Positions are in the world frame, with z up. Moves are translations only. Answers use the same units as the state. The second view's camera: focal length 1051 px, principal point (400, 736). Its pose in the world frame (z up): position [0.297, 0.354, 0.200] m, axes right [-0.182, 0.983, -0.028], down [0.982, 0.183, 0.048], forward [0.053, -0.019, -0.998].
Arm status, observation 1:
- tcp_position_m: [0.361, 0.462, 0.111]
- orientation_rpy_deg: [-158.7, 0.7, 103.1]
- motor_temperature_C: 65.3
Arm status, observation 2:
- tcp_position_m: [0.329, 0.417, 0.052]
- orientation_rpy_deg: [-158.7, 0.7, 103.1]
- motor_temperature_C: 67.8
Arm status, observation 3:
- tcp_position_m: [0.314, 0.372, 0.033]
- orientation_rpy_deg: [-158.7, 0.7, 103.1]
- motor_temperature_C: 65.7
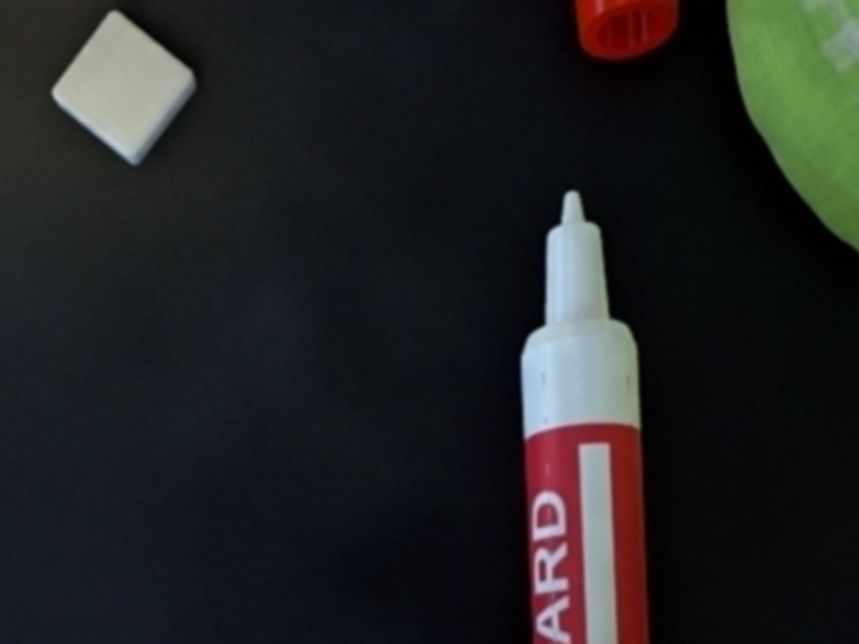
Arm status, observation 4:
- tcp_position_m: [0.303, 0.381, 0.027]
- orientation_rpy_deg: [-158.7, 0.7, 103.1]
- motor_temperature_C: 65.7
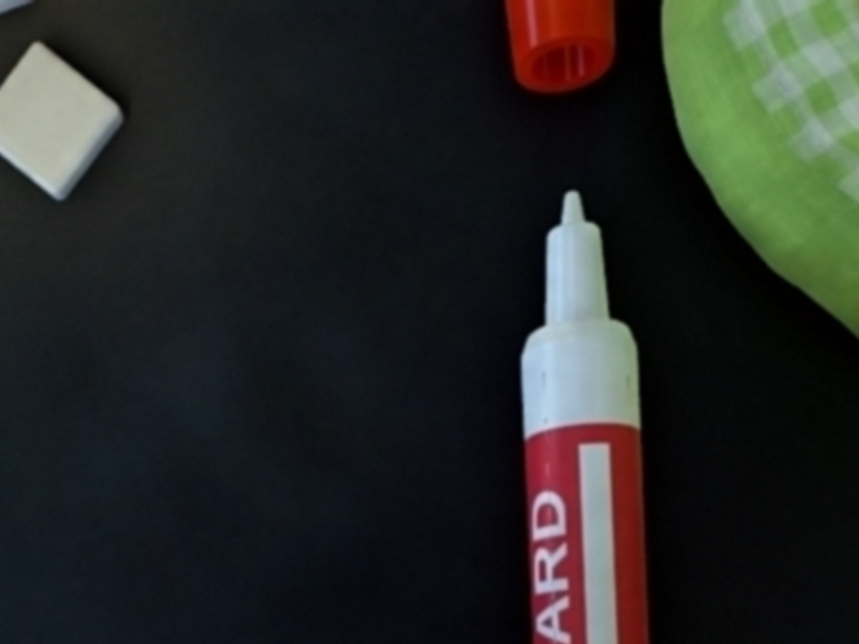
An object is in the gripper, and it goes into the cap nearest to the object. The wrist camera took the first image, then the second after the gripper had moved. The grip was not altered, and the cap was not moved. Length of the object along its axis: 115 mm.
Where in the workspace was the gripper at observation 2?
[0.329, 0.417, 0.052]
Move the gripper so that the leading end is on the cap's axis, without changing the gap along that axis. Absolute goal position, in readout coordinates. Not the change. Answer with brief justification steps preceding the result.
Now at [0.303, 0.381, 0.027]
Move by [0.000, 0.002, -0.009]
x: 0.303 + 0.000 = 0.303
y: 0.381 + 0.002 = 0.383
z: 0.027 - 0.009 = 0.018
Answer: [0.303, 0.383, 0.018]
